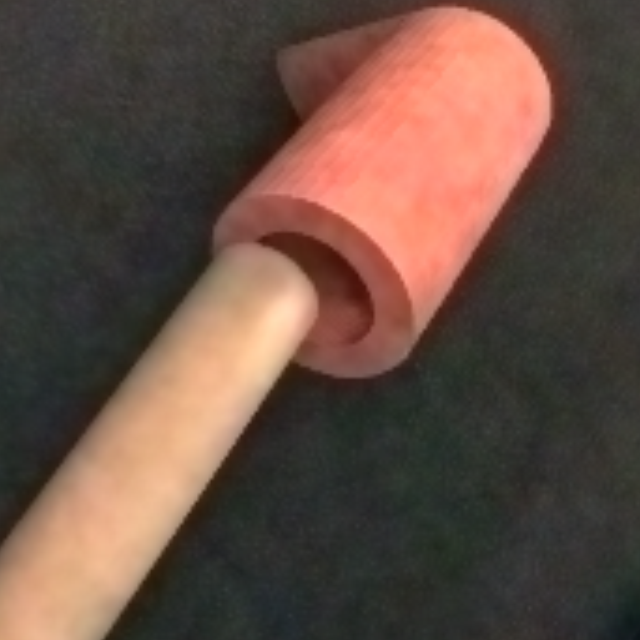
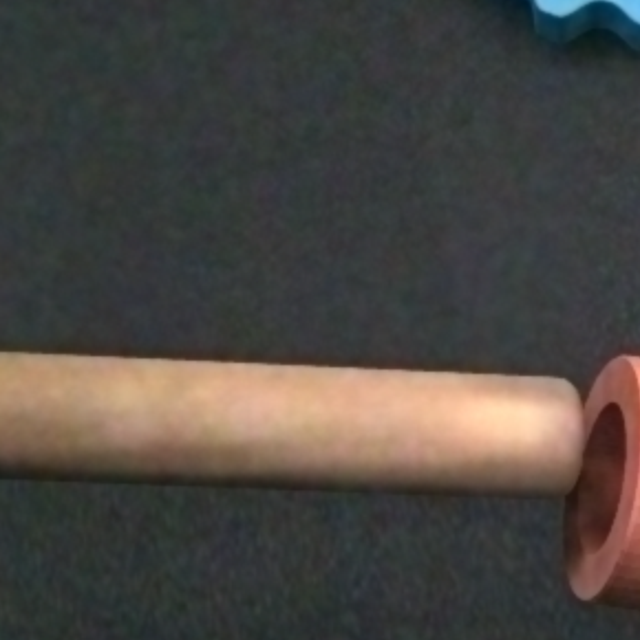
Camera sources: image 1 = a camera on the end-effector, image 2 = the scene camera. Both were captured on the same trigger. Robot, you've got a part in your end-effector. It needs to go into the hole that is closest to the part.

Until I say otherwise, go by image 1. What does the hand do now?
Tilt the part's rear end 4.1° to the left and 5.8° nearer to the camera, pivoting on its leading end. Move the part 5.0 mm to the right and 1.6 mm further from the camera. Then guide it straight in.
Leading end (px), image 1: x=272, y=277
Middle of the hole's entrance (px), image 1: x=309, y=290
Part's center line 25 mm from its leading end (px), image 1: x=177, y=416
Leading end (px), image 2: x=573, y=439
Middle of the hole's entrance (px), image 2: x=601, y=478
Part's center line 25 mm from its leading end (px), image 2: x=382, y=433
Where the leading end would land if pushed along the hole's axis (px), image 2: x=600, y=443
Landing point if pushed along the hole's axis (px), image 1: x=285, y=262

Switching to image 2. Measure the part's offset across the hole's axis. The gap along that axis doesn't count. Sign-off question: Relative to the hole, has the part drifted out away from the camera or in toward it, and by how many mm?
Out away from the camera, 2.8 mm

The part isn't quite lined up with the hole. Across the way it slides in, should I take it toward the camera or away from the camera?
toward
